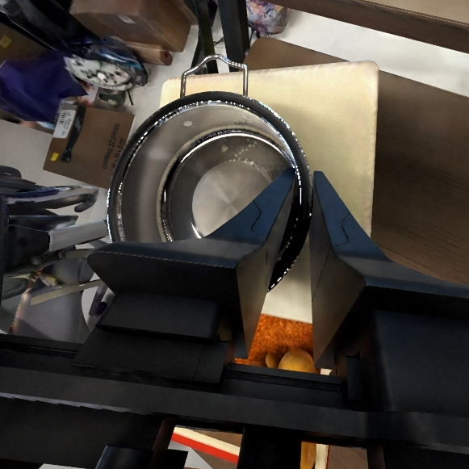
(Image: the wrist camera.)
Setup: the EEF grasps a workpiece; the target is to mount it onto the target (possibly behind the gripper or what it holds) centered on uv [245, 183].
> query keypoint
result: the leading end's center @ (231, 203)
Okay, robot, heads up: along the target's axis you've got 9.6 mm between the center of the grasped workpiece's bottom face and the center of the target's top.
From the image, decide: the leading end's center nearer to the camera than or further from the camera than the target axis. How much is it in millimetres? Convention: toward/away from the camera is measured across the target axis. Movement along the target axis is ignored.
further, 0.1 mm
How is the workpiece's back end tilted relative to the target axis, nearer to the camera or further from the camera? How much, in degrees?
nearer, 3°
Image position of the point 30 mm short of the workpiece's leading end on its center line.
(200, 198)
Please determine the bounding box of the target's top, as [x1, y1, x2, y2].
[131, 58, 380, 336]
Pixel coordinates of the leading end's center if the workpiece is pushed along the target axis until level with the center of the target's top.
(239, 204)
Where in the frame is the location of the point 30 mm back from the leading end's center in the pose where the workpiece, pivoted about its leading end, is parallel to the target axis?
(197, 197)
